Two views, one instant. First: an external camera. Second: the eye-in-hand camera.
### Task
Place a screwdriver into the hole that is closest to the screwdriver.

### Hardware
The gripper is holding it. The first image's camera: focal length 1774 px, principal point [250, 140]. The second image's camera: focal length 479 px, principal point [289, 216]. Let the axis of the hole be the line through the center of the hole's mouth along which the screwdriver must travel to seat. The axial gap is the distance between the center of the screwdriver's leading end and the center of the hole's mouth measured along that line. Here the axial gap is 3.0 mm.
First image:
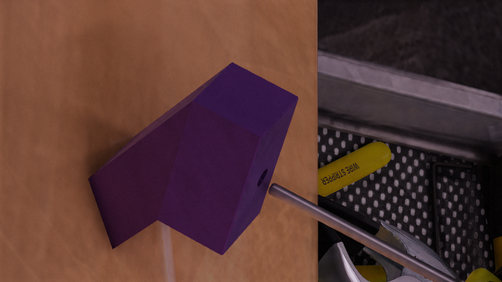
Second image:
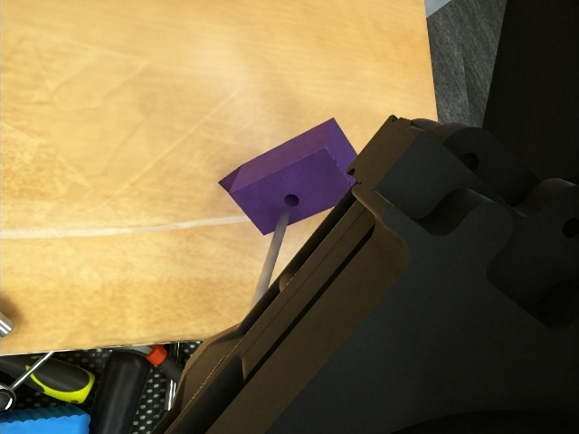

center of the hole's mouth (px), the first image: [262, 177]
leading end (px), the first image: [270, 187]
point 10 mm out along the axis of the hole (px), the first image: [286, 190]
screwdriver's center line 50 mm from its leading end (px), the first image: [391, 251]
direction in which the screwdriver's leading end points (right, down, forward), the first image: [-0.86, -0.45, 0.24]
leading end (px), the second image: [285, 213]
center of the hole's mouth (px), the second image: [291, 200]
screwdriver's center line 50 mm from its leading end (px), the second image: [262, 287]
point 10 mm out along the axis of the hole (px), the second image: [287, 213]
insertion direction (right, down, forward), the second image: [0.19, -0.62, 0.76]
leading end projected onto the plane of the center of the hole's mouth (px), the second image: [286, 210]
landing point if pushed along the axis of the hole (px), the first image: [263, 183]
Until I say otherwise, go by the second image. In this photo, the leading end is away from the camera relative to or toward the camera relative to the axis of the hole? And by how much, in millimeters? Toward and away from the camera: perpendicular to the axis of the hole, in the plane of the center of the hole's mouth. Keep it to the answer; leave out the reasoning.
away, 6.8 mm
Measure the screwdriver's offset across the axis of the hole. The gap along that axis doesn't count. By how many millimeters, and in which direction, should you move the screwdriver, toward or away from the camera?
6.8 mm toward the camera
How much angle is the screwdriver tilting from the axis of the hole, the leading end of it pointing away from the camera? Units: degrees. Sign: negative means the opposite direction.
1
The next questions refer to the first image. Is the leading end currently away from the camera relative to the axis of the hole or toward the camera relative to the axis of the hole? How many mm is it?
away, 6.6 mm
